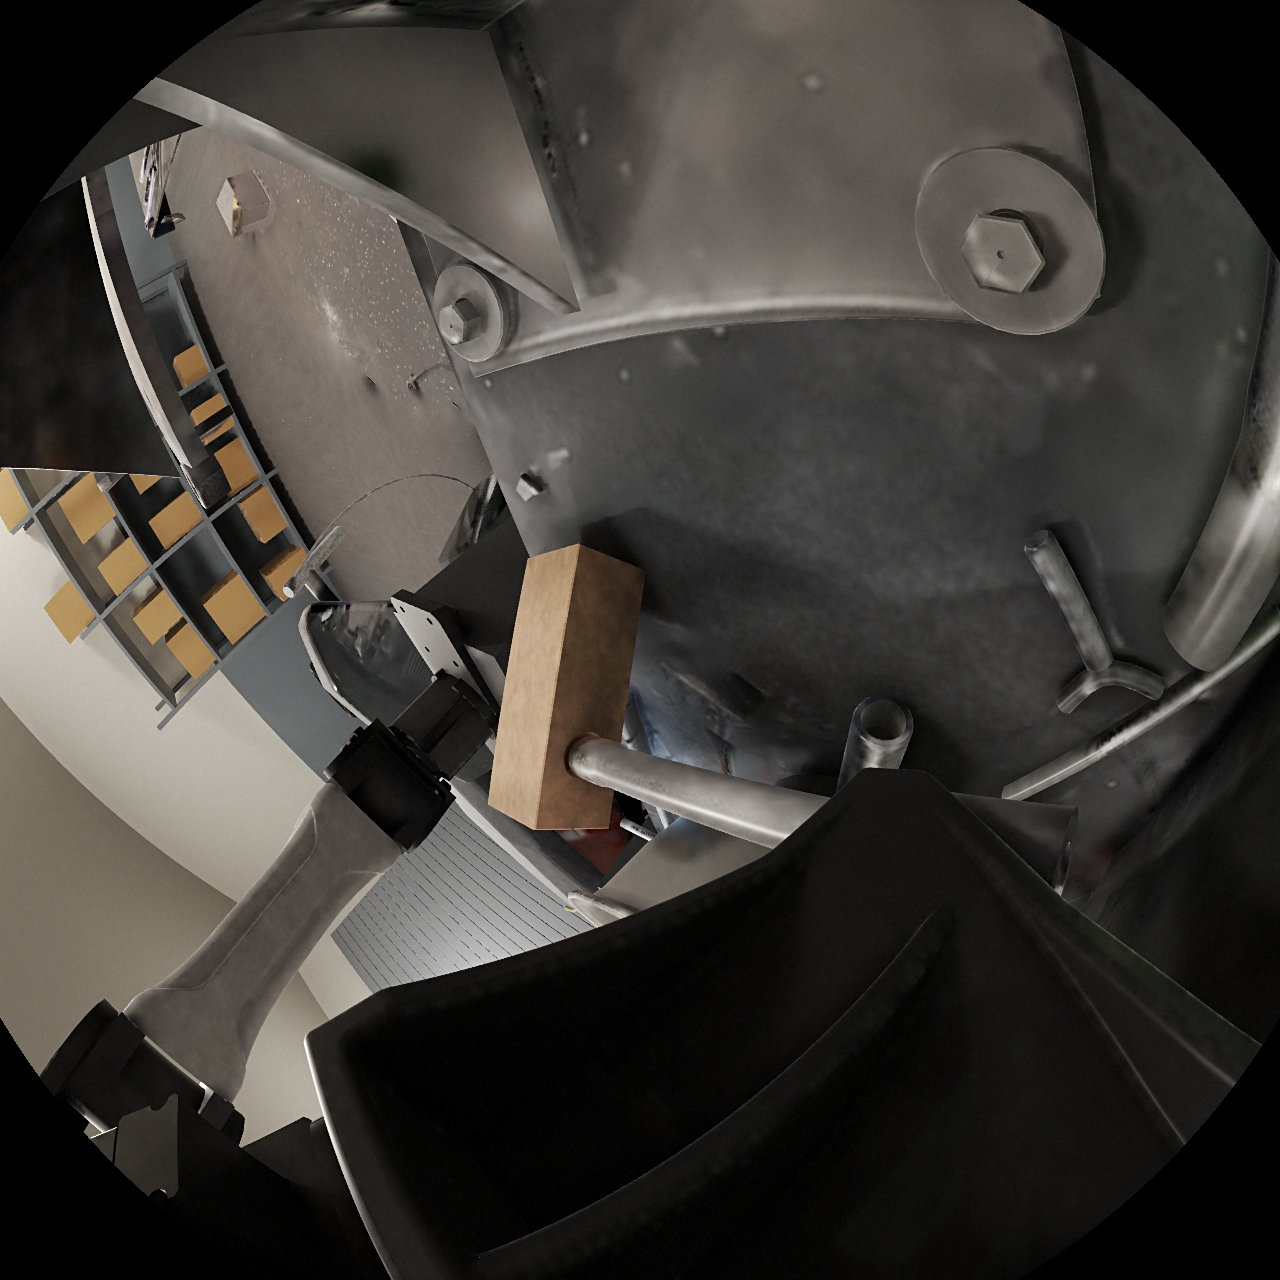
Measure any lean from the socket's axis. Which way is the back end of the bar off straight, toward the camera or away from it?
Toward the camera, by 9.1°.
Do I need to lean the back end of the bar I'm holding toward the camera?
No.
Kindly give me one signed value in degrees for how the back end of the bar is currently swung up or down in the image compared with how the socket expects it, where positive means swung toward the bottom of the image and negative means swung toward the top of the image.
+2.0°
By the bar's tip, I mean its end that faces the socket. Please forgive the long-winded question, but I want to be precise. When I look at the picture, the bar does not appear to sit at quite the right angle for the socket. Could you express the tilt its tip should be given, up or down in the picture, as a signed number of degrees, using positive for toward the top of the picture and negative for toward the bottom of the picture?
-2.0°
